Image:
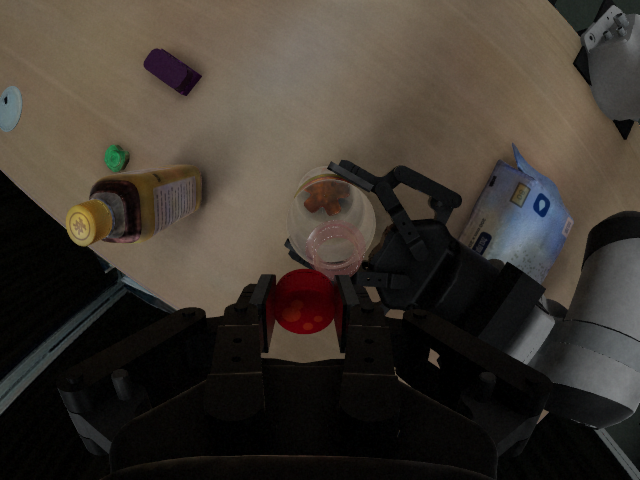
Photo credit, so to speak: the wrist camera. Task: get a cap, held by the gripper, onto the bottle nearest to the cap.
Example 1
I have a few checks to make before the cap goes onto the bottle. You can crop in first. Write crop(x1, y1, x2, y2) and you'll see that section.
crop(200, 180, 400, 380)
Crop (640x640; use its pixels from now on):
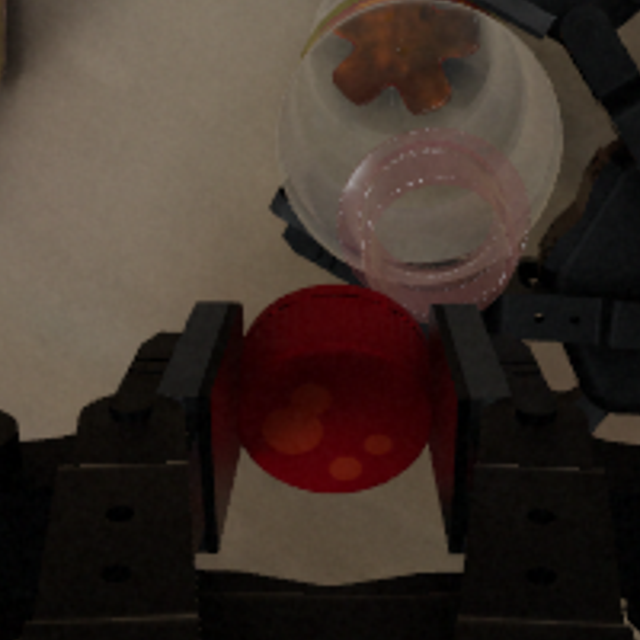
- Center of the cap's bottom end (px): [334, 361]
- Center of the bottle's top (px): [439, 252]
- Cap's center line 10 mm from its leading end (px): [335, 402]
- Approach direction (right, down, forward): [-0.03, -0.28, 0.96]
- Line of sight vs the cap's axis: 37.1°
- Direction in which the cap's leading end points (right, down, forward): [-0.04, -0.47, 0.88]
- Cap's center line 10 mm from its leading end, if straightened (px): [333, 391]
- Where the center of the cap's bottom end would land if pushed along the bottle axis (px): [335, 344]

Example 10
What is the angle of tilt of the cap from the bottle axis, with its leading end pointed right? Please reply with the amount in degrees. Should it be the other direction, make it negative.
0.0

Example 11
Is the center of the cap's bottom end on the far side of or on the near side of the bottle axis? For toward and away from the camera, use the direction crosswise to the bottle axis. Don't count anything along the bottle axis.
Far side

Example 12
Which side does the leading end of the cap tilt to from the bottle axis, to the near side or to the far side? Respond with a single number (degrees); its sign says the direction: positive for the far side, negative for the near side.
-11.8

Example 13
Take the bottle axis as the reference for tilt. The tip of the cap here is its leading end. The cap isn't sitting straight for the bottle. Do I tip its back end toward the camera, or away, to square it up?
Toward
